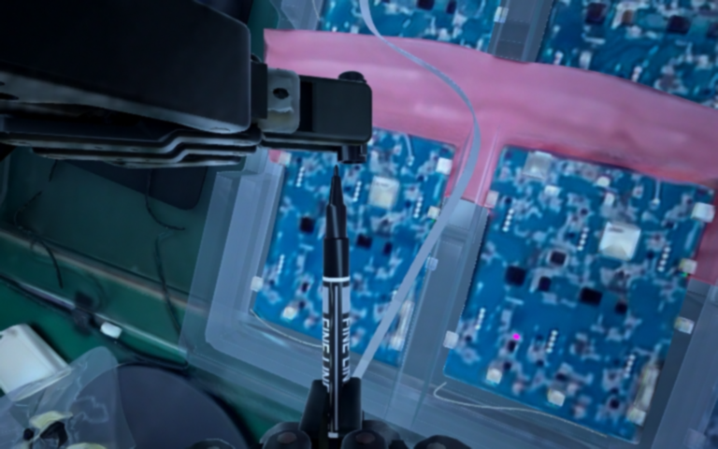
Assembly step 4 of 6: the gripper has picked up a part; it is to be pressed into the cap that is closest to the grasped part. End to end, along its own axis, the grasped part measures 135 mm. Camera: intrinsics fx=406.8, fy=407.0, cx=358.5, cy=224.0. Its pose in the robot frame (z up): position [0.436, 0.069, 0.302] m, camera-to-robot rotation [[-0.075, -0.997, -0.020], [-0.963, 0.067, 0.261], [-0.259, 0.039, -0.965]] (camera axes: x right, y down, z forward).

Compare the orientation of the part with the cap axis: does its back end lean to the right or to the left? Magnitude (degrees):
0°

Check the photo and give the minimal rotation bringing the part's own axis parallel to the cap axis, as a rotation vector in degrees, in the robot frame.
[0, 2, 0]

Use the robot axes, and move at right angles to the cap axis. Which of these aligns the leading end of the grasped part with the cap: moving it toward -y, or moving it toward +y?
-y

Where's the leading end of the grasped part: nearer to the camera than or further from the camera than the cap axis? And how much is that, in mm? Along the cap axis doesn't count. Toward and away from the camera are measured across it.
Hard to tell from this view: somewhere between 8.0 mm nearer and 3.0 mm further. I'd look again from closer, or from another side.

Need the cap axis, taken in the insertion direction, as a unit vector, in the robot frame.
[1.00, -0.08, -0.03]

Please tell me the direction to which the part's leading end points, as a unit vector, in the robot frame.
[1.00, -0.08, 0.00]

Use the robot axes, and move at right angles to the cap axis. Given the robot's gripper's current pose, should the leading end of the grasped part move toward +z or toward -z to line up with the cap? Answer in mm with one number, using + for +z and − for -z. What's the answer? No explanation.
-6.3

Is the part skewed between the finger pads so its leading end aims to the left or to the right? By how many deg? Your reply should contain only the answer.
Right, 1°

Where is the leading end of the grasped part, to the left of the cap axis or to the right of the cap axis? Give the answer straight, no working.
Left

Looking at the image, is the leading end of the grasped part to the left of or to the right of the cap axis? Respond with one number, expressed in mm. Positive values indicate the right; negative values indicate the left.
-5.6
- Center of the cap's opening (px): (351, 162)
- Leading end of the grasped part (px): (336, 164)
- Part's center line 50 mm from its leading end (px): (336, 303)
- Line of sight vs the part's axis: 84°
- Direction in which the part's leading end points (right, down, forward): [0.00, -1.00, -0.04]
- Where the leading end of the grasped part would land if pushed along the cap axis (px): (336, 159)
